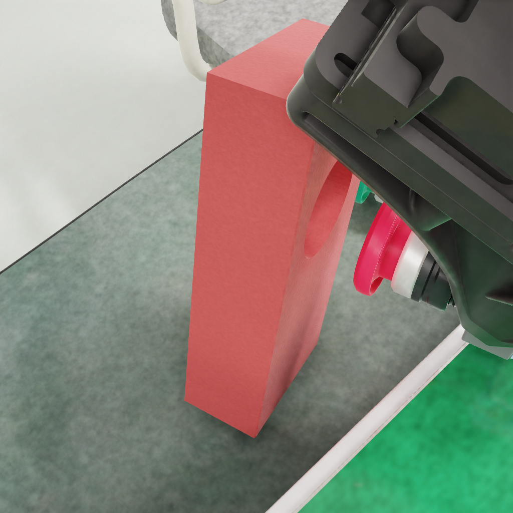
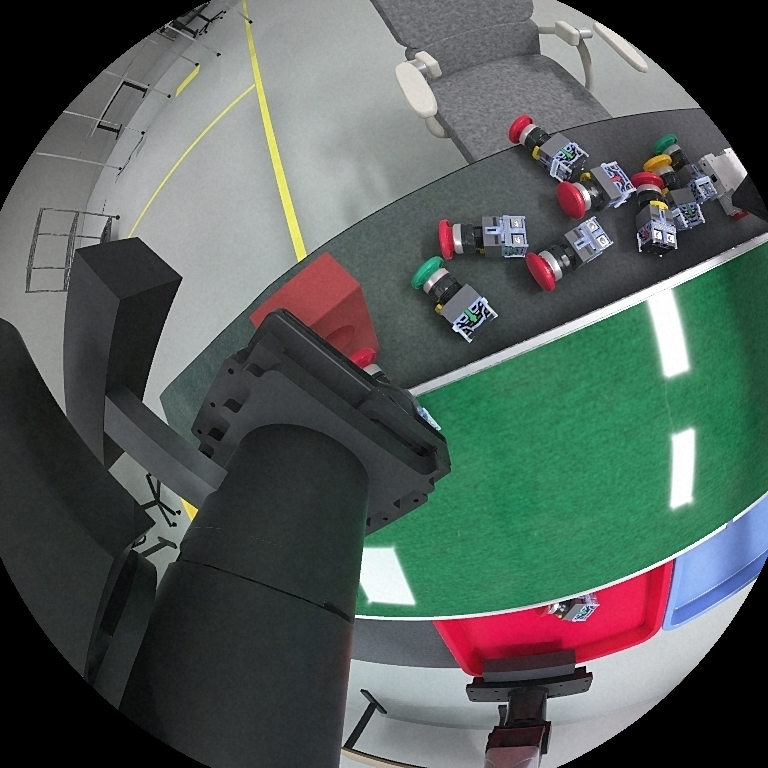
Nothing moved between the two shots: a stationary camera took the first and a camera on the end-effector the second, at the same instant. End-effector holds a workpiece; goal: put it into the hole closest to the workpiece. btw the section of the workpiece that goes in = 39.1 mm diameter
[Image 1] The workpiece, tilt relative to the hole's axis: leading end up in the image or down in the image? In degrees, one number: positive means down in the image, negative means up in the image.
0

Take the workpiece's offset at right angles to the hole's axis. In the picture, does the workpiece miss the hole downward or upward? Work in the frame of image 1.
It misses downward in the picture.

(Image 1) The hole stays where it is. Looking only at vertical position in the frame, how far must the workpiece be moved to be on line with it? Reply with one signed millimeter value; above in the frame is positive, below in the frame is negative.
+4.7 mm

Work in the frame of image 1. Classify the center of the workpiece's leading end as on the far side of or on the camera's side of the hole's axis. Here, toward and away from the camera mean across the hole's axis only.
far side

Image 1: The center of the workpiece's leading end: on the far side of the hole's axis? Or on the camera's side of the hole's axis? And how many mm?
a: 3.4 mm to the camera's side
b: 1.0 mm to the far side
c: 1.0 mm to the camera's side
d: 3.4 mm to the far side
d

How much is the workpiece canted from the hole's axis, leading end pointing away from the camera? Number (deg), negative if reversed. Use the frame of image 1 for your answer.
1

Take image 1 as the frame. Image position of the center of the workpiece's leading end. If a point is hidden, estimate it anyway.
(371, 236)

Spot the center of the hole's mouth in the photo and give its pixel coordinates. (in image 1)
(330, 205)

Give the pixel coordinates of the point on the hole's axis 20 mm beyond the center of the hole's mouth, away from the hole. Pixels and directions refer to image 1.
(383, 226)

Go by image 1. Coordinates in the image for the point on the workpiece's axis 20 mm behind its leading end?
(426, 258)

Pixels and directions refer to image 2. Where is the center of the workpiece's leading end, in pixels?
(349, 362)

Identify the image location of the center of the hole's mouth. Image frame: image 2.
(333, 344)

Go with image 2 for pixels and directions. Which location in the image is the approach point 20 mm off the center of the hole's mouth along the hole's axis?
(350, 364)

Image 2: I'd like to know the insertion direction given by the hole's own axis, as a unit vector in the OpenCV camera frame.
[-0.65, -0.74, 0.15]

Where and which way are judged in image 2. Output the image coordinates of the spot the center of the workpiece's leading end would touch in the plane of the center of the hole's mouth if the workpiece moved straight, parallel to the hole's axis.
(335, 346)

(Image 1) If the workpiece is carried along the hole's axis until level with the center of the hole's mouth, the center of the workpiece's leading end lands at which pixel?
(327, 218)
